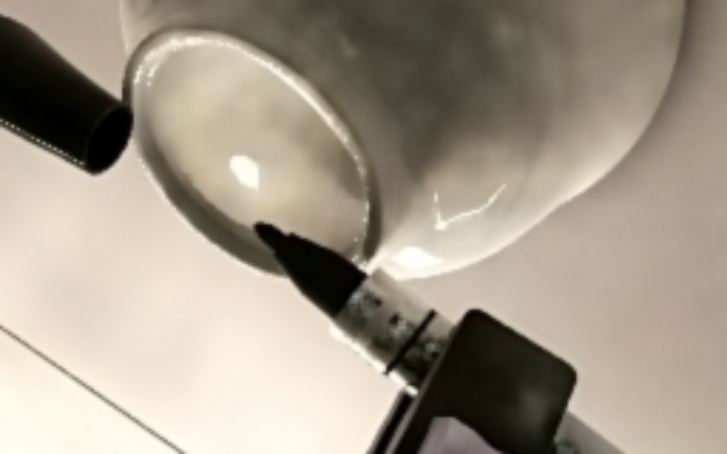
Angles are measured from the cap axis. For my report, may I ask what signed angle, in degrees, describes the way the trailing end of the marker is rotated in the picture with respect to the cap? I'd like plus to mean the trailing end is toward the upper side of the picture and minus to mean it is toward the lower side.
-8°
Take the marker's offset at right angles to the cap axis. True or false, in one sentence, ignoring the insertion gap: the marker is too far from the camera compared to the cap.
True, it is too far from the camera.
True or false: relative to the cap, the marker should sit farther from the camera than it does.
False
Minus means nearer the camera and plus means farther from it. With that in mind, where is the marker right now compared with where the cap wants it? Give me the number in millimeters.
+3 mm
